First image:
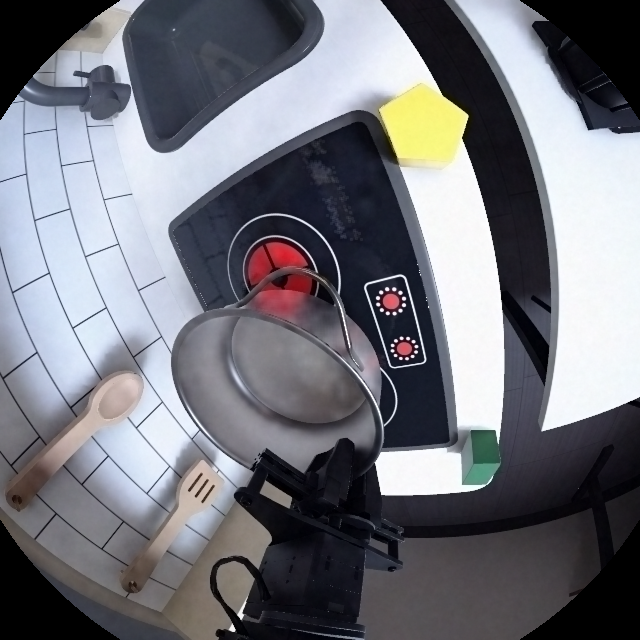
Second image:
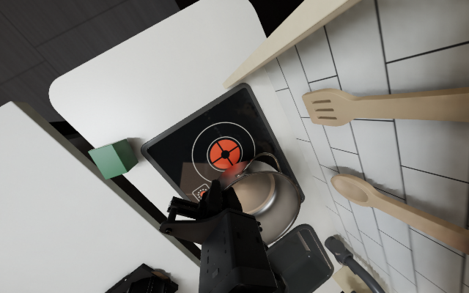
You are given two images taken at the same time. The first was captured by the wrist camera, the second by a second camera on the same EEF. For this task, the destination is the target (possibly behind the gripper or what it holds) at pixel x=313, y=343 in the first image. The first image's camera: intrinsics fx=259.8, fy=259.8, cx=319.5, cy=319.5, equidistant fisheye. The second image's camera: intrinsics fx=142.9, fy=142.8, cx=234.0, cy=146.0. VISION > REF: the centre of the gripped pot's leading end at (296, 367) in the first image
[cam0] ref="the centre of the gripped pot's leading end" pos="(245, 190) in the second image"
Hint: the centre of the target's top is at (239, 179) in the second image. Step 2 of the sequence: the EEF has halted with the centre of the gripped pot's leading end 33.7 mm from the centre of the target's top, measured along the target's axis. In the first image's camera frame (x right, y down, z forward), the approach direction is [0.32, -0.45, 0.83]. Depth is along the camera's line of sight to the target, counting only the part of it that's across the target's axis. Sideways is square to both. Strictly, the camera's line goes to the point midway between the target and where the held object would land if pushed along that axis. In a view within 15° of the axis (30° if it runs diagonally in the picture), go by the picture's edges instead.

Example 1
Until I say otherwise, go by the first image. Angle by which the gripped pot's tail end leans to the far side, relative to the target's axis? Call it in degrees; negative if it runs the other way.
-5

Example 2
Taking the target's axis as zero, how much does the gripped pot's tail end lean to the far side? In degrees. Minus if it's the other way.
-5

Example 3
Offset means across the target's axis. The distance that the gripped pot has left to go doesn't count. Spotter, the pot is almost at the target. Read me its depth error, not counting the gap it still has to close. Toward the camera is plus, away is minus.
+3 mm
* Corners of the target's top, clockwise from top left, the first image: (171, 230), (363, 118), (450, 442), (290, 446)
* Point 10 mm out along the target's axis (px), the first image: (308, 350)
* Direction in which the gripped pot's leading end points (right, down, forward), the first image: [0.28, -0.40, 0.87]
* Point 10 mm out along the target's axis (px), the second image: (241, 182)
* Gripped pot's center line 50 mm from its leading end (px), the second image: (257, 213)
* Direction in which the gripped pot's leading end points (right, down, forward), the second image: [-0.23, -0.31, 0.92]
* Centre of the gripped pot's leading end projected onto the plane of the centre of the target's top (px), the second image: (239, 180)
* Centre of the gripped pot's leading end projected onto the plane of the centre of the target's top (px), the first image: (314, 340)
